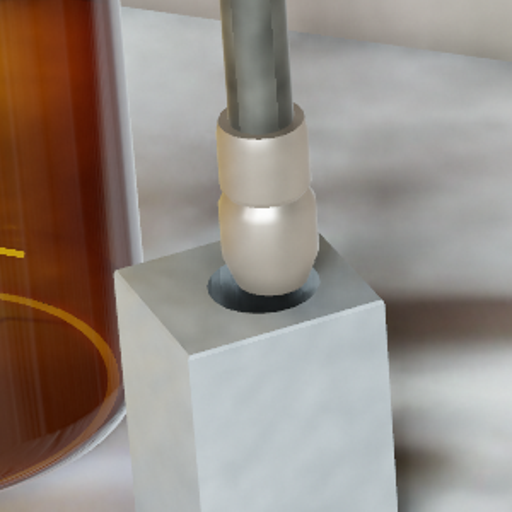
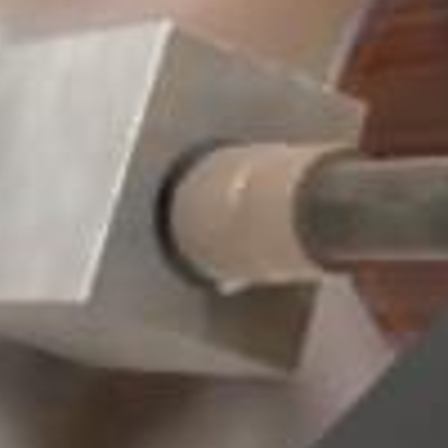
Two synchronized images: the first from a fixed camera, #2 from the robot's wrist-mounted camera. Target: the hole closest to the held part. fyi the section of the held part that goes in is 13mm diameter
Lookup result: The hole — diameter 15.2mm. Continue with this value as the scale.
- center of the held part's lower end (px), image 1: x=272, y=283
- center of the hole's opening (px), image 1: x=263, y=283
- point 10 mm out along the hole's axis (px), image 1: x=258, y=220
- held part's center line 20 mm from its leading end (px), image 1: x=263, y=155
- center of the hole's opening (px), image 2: x=220, y=215
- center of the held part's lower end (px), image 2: x=208, y=215
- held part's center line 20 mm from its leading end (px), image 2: x=312, y=212
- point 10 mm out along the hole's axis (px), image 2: x=271, y=213
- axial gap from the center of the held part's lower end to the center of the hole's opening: 1 mm
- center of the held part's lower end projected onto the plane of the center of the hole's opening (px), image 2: x=204, y=215
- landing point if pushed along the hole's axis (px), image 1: x=273, y=288
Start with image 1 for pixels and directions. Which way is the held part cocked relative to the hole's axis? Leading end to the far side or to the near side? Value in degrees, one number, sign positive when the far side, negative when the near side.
0
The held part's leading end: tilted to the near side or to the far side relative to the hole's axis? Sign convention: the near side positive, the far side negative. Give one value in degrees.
0
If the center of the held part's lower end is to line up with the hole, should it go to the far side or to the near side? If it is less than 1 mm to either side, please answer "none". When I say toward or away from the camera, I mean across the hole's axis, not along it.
far side
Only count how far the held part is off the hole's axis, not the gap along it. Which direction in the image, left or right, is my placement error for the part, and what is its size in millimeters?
Right, 1 mm
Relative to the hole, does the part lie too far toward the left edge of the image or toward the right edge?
It lies too far toward the right edge.
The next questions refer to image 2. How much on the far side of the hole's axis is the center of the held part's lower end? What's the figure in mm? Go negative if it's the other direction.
-2
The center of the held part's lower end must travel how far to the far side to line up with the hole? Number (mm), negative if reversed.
2
